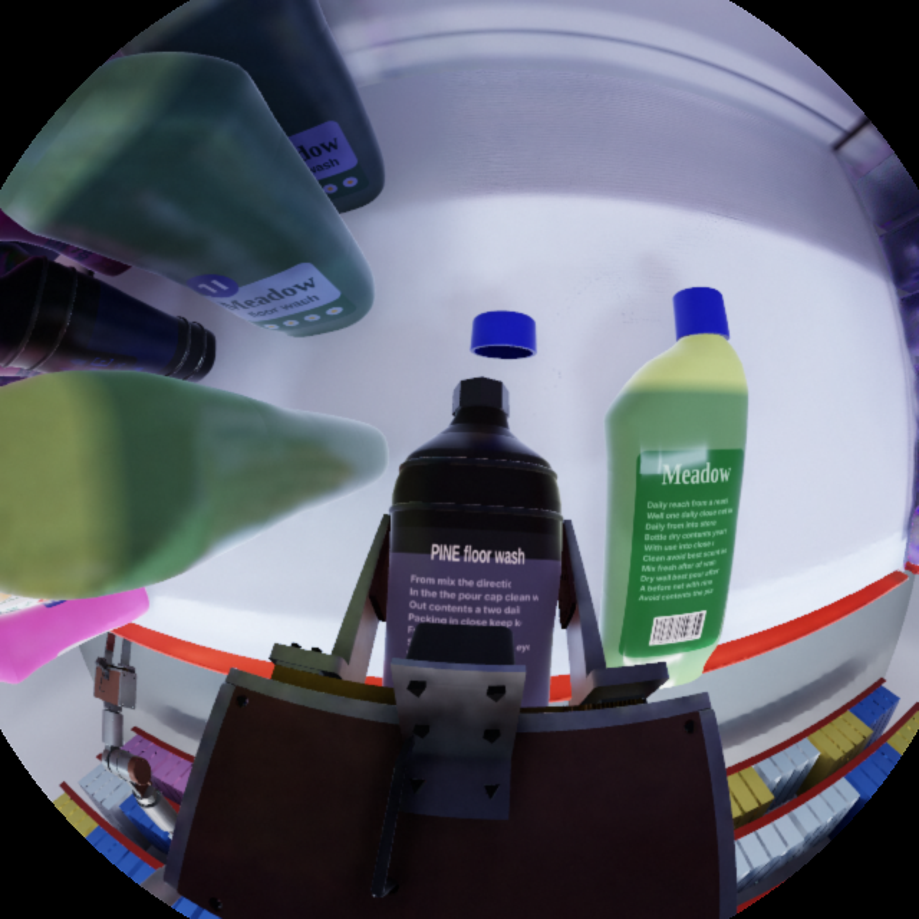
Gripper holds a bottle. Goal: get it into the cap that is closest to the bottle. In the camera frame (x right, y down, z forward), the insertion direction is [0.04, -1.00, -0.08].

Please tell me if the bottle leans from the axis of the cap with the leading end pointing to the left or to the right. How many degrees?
1° left
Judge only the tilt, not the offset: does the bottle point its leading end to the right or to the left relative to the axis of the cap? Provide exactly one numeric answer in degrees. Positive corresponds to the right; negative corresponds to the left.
-1
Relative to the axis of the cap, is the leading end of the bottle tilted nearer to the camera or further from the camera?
further
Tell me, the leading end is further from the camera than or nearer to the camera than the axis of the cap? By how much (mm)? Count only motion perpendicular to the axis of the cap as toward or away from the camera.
Can't tell exactly from this view: probably between 3 mm nearer and 10 mm further. A closer look or another angle would help.
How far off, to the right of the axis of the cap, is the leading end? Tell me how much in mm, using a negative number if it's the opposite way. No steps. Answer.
-10
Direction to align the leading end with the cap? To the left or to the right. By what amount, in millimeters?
10 mm right
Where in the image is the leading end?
(481, 390)
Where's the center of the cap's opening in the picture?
(503, 352)
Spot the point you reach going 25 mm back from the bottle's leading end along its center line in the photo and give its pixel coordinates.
(479, 438)
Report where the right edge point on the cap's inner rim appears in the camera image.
(532, 354)
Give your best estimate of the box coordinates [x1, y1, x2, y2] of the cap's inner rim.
[474, 345, 532, 358]
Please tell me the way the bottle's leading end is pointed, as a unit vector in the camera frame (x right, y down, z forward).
[0.06, -0.95, 0.32]
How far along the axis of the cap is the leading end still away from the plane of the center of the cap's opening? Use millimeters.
19 mm
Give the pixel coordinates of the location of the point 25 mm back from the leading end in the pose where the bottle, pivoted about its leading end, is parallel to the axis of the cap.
(479, 441)
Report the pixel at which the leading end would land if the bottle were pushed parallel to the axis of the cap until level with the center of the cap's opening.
(482, 353)
